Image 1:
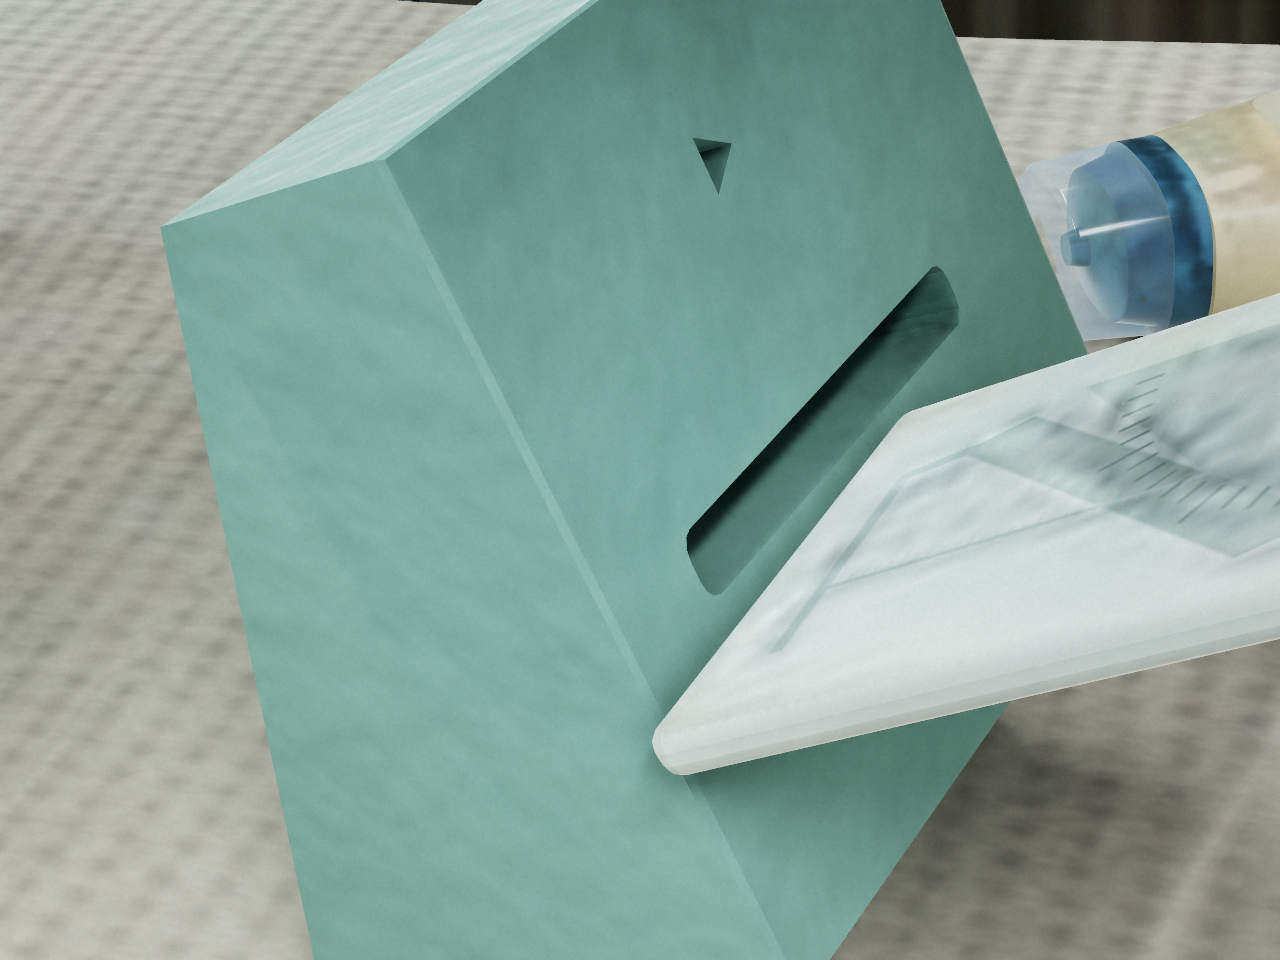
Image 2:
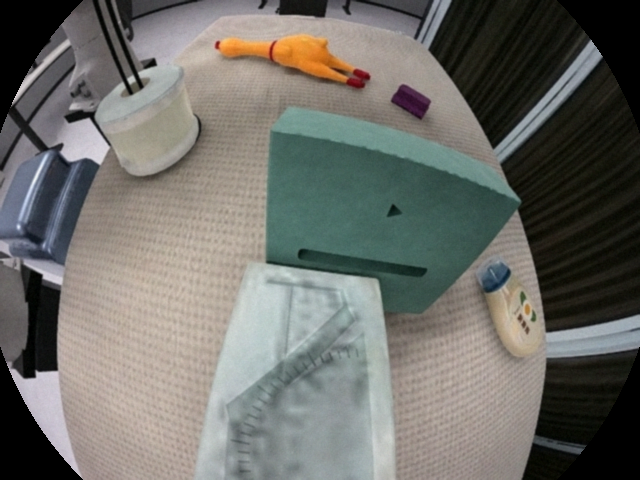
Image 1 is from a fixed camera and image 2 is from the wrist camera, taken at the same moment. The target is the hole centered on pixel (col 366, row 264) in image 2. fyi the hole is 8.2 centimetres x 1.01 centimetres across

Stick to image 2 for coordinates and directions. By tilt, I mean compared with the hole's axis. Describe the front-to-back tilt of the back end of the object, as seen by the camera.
Leaning toward the camera
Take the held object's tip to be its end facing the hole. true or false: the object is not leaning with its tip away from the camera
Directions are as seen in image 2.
false
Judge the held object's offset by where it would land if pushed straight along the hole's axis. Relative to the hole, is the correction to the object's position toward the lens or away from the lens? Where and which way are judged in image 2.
Toward the lens
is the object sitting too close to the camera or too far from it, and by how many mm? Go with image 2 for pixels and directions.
too far from the camera, 2 mm
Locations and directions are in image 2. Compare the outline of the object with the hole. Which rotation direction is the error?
Counterclockwise
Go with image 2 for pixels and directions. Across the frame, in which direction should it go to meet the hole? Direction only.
right
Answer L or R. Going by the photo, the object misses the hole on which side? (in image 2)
L
